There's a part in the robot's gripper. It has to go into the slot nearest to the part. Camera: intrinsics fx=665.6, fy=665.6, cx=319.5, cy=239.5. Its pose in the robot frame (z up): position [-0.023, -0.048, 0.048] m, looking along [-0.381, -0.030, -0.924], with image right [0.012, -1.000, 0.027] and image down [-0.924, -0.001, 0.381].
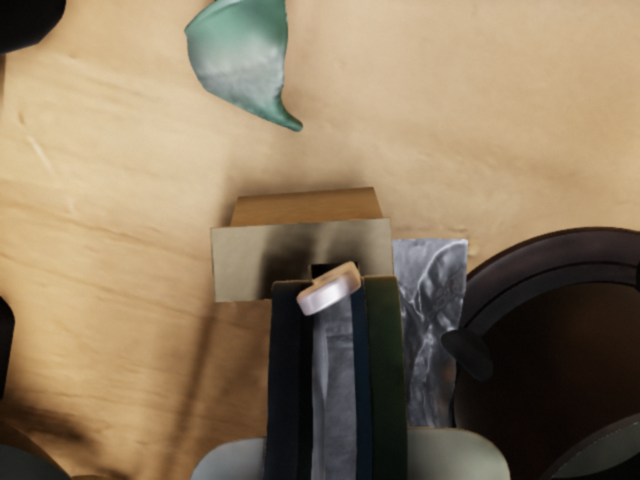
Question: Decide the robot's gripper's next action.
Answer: Twist the part 25° clockwise, as seen from its rear end. Then push it straight in.

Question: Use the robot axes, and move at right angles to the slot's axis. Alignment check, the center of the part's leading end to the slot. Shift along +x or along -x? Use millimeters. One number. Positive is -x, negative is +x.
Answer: 0.4

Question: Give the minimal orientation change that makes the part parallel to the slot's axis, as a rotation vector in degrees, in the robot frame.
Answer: [1, 1, 0]

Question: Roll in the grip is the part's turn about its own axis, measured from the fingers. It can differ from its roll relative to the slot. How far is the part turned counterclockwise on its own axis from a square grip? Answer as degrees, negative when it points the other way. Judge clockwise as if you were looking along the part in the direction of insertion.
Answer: 25

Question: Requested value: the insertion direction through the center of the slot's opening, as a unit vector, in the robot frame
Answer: [-0.36, -0.07, -0.93]

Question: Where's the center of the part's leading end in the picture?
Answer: [333, 279]

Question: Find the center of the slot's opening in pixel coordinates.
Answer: [333, 273]

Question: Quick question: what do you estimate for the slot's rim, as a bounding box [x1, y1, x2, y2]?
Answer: [307, 261, 360, 284]

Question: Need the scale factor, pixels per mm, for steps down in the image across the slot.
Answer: 4.7

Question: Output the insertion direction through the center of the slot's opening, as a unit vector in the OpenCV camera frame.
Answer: [0.04, -0.02, 1.00]

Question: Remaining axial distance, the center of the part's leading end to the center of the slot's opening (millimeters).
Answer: Can't tell exactly when looking along the axis: roughly 17 to 32 mm. A look from the side would settle it.

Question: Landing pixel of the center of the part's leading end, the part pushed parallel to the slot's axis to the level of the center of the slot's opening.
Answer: [334, 271]
